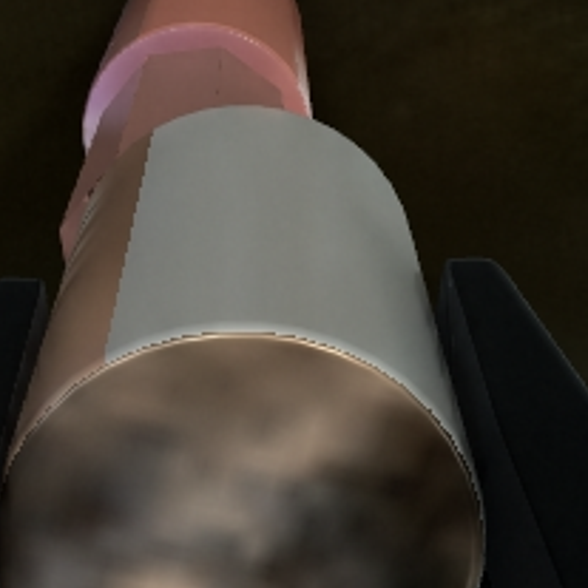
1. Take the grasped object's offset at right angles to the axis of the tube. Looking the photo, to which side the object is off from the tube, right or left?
Right
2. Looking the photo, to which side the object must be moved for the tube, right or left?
Left
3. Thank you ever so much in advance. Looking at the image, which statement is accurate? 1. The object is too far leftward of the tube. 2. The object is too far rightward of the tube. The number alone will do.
2
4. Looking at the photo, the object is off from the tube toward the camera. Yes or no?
Yes
